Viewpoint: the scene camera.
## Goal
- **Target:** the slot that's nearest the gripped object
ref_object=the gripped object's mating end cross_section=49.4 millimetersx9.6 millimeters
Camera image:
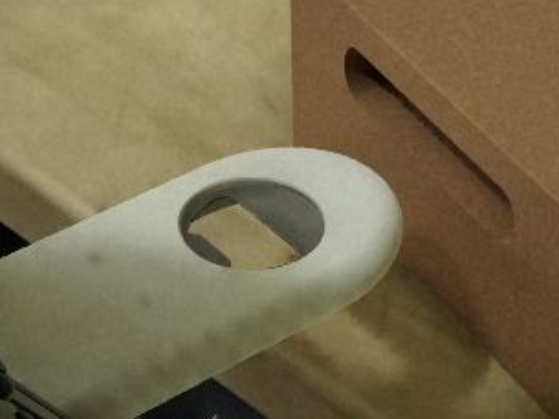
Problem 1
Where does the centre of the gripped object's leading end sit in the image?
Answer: (377, 180)

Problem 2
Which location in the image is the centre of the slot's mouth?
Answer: (425, 143)

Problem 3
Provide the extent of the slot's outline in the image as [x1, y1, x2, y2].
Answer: [344, 48, 514, 243]

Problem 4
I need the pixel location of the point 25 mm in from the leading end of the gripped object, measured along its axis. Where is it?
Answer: (267, 236)

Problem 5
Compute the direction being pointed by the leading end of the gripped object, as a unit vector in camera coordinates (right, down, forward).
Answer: [0.79, -0.41, 0.45]

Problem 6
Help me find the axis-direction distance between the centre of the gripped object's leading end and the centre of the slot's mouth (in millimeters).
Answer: 12.0

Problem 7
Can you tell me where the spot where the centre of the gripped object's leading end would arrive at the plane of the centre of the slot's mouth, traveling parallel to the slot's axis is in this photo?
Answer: (427, 155)

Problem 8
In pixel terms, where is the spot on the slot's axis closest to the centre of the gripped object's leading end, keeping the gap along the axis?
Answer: (375, 169)

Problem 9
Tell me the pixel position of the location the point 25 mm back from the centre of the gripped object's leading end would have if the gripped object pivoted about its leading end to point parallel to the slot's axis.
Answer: (267, 237)

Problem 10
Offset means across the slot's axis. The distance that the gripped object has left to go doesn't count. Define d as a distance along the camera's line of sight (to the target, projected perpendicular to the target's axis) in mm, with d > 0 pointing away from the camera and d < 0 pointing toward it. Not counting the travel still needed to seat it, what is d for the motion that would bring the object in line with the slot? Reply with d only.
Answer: -1.3

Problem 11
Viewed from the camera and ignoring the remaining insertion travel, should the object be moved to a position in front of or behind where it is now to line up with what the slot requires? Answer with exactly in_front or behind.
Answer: in_front

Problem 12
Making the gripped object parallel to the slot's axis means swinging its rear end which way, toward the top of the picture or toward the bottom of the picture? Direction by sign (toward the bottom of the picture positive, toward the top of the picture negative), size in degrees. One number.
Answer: 0

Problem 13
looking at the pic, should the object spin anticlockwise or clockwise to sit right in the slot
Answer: clockwise

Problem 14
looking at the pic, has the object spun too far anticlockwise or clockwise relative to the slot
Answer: anticlockwise

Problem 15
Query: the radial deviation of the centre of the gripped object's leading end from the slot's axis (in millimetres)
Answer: 2.5
